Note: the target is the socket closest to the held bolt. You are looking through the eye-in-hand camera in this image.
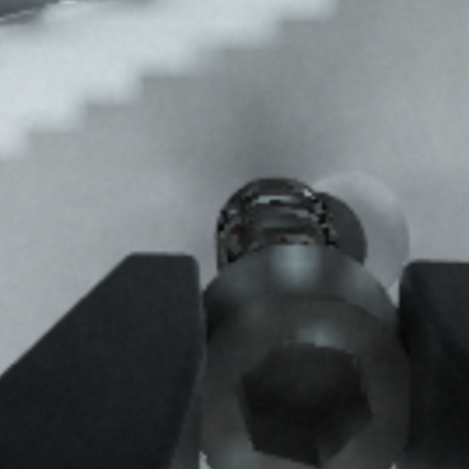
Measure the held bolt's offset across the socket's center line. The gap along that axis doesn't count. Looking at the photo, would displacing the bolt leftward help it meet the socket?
No

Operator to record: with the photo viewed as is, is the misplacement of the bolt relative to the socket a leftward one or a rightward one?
Leftward

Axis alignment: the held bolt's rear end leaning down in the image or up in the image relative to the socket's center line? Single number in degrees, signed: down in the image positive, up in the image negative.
22

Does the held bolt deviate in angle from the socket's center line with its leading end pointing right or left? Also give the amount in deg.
Right, 6°

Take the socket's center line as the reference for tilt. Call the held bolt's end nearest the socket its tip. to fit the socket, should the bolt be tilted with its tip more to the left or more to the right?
left

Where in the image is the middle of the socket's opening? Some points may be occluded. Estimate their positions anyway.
[348, 236]

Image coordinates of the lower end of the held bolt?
[273, 231]

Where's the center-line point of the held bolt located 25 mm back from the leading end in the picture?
[299, 378]

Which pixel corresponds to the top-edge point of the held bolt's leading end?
[274, 173]

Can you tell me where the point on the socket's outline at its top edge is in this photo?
[347, 174]

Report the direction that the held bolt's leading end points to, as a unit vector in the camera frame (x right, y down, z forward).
[-0.03, -0.14, 0.99]

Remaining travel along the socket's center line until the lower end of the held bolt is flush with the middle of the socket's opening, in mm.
Can't tell exactly from nearly end-on: about 0 to 8 mm. A side view would help.

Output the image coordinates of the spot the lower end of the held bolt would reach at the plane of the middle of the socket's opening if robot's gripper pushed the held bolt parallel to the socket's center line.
[258, 236]
